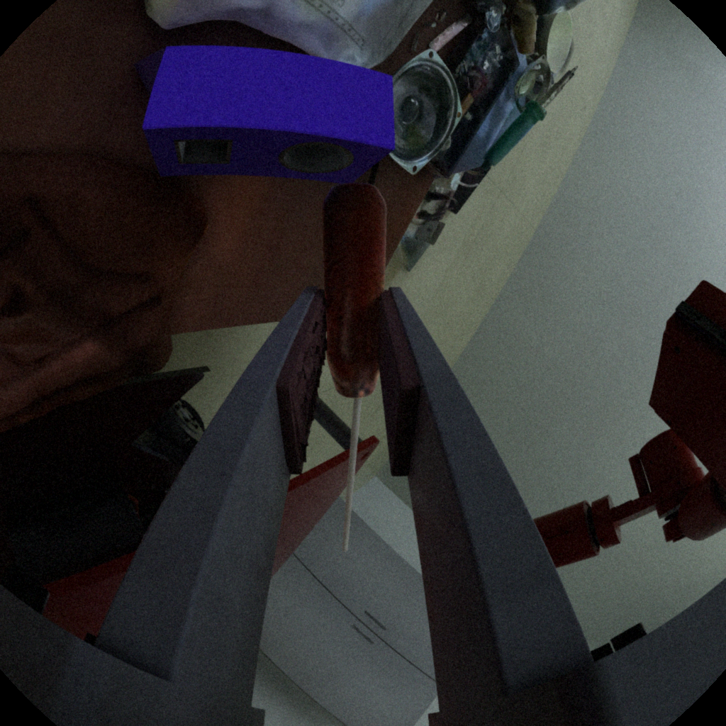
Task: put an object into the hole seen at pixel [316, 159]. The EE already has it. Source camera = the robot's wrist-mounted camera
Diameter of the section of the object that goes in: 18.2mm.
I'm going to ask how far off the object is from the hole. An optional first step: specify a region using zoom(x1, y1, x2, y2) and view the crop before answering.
zoom(120, 0, 500, 380)
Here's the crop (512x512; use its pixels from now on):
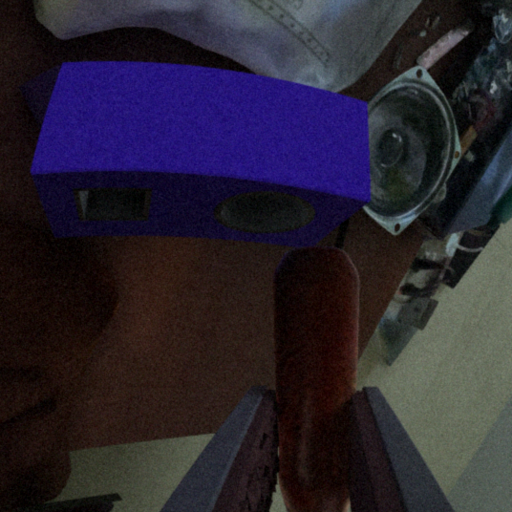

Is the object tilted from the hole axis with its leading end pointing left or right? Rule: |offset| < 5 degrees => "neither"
neither

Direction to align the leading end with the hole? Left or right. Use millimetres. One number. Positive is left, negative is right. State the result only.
11.9

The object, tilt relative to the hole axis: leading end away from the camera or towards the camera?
towards

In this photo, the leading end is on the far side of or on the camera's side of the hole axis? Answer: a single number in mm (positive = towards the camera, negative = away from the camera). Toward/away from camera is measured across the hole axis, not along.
14.8

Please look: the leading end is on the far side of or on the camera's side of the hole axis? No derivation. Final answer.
camera's side

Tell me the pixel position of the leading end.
(316, 249)

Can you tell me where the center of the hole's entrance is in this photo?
(264, 214)

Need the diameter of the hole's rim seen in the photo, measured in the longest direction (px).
86 px

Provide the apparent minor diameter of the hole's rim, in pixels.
35 px

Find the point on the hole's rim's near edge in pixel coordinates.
(262, 195)

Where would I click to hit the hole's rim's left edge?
(221, 215)

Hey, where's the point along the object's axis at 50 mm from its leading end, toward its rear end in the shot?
(313, 473)

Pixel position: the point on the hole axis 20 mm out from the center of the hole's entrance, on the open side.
(262, 287)

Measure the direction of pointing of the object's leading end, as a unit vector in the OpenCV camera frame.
[0.02, -0.93, -0.36]

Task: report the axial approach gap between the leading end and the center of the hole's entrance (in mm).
15.6 mm

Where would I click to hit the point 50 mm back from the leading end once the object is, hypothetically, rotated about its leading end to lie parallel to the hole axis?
(315, 485)

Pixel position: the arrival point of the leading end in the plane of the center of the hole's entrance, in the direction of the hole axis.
(316, 187)
